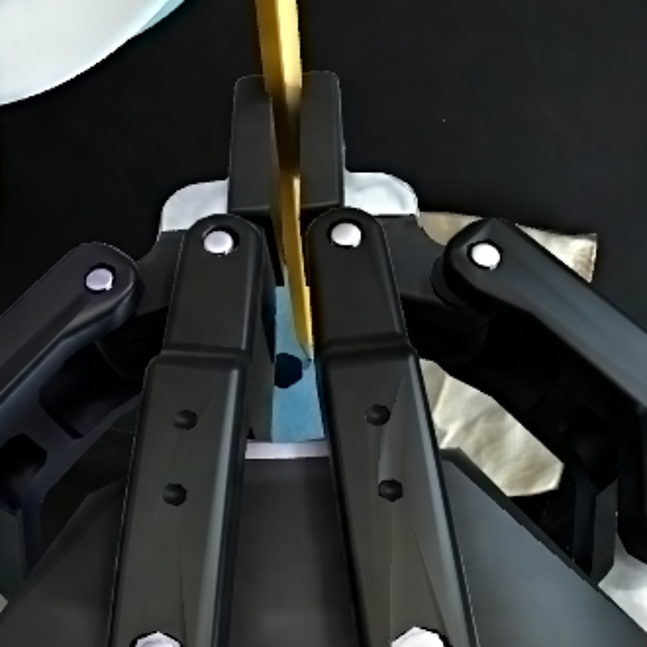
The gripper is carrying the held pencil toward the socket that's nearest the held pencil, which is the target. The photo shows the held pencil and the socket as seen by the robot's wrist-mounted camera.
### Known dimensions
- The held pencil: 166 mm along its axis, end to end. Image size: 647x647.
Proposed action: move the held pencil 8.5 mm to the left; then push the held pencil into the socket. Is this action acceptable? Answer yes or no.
No. Tilt the held pencil's tail end 6.5 degrees nearer to the camera, pivoting on its leading end. Then make that move, and guide it straight in.
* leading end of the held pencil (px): [310, 360]
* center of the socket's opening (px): [283, 370]
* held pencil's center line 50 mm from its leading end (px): [299, 246]
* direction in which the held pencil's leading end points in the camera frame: [0.04, 0.75, 0.66]
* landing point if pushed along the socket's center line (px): [310, 361]
